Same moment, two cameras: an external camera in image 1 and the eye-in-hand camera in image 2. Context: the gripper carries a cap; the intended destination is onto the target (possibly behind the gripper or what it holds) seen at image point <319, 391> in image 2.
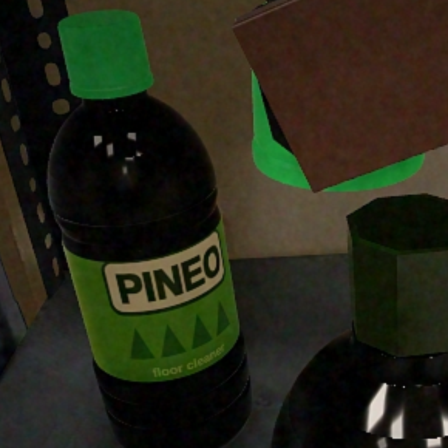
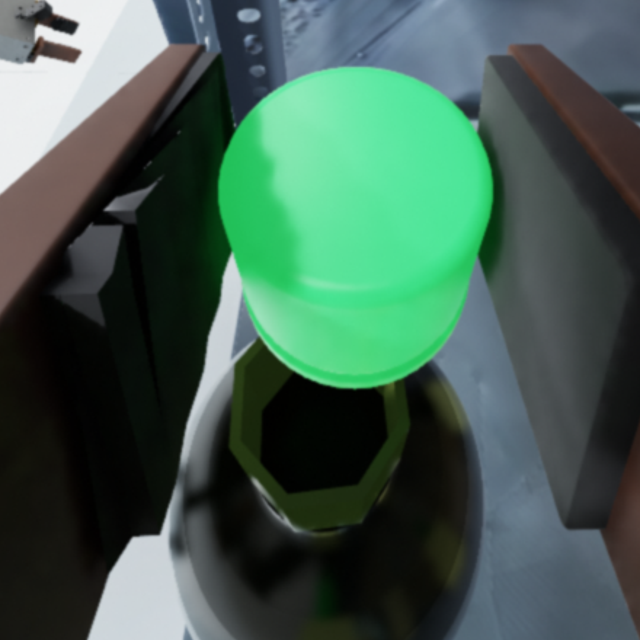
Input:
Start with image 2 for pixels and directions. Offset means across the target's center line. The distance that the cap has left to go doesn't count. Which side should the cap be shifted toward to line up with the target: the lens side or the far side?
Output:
the lens side
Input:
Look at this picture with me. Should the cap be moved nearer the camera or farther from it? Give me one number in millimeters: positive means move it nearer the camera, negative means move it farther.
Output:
+12.1 mm
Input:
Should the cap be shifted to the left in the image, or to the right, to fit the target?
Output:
It should be shifted to the left.
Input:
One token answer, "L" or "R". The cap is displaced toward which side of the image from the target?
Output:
R
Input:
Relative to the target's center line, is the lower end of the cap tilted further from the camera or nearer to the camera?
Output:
Further
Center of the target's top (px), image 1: (411, 221)
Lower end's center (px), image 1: (338, 156)
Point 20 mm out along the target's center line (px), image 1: (410, 114)
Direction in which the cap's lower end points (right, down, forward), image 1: [-0.02, 0.84, 0.54]
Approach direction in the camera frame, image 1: [0.04, 0.85, 0.53]
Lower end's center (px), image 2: (355, 262)
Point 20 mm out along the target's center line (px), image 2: (312, 334)
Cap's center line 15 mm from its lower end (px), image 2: (356, 208)
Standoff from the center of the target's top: 11.4 mm
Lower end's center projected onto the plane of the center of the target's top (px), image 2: (355, 298)
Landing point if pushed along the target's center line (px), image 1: (342, 213)
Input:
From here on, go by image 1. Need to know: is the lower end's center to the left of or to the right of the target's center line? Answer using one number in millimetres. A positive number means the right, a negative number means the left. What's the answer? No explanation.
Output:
-12.6
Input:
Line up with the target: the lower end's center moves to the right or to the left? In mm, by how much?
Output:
12.6 mm right
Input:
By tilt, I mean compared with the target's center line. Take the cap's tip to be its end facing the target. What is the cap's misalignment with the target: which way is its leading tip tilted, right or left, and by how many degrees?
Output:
Left, 3 degrees
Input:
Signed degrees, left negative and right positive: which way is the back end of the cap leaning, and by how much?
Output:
+3°
